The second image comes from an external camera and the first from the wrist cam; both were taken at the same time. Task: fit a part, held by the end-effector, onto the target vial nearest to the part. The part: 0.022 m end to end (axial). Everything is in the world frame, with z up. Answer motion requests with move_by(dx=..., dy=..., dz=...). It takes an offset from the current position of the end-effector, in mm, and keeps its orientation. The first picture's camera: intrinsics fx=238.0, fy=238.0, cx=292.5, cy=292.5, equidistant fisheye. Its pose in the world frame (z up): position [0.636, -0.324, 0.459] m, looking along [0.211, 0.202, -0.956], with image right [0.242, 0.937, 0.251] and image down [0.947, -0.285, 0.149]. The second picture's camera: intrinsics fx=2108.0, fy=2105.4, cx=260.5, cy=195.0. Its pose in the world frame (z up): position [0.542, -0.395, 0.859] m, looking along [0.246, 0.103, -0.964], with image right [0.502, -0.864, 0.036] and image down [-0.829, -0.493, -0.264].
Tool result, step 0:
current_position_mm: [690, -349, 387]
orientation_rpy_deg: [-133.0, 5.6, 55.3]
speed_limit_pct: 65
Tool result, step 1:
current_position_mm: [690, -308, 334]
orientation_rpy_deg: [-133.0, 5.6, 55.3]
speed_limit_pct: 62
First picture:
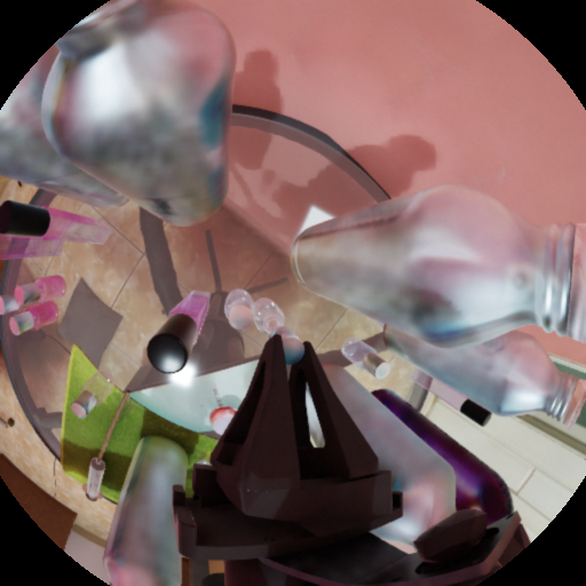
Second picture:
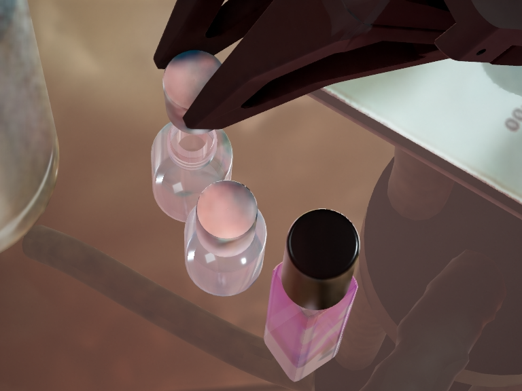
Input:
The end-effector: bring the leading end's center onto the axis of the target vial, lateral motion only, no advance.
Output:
move_by(dx=-3, dy=-1, dz=0)

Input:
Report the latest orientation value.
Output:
[-133.0, 5.6, 55.3]

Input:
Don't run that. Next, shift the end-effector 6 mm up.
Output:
move_by(dx=0, dy=0, dz=6)
